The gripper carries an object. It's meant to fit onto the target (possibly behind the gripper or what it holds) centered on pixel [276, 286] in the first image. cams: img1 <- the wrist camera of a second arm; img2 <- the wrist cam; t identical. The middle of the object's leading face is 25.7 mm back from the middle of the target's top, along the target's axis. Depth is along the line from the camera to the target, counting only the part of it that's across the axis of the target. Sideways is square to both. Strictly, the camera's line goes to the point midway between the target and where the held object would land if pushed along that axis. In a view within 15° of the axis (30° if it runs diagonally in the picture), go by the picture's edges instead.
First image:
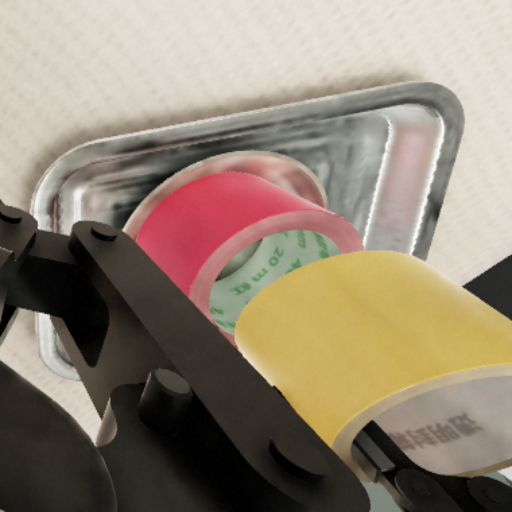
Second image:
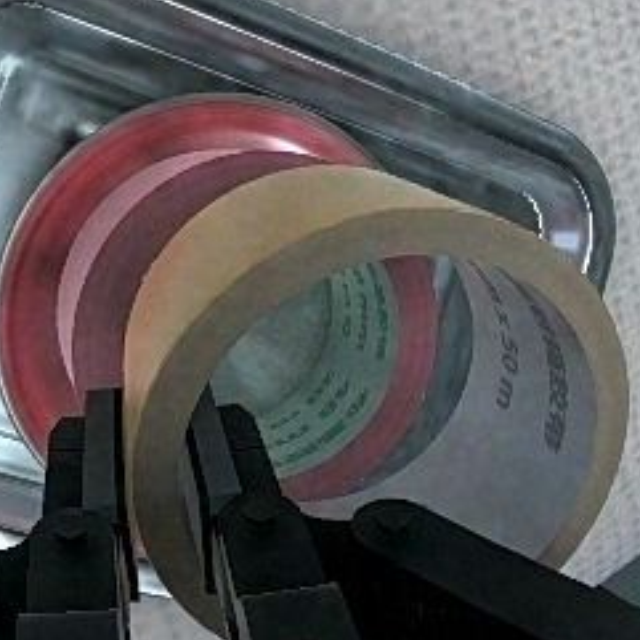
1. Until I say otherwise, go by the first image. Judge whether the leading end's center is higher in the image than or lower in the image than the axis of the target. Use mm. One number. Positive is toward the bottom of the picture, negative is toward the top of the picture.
-4.5
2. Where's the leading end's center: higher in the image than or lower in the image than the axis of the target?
higher
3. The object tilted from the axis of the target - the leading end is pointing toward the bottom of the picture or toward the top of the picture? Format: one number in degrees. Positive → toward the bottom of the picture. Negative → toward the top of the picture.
-10
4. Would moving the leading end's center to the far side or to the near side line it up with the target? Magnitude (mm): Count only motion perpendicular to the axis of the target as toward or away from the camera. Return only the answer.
near side, 0.2 mm
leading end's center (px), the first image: [330, 314]
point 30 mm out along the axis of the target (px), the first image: [332, 326]
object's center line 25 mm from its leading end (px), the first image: [380, 359]
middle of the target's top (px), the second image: [269, 345]
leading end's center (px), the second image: [322, 360]
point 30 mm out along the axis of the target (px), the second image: [313, 374]
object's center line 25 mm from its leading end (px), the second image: [352, 401]
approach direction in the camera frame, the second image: [-0.34, 0.05, 0.94]
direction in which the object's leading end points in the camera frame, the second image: [-0.19, -0.06, 0.98]
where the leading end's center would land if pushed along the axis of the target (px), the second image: [284, 337]
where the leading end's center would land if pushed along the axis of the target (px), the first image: [282, 281]
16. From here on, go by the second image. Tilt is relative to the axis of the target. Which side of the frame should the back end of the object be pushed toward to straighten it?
Right
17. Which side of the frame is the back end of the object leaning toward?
Left
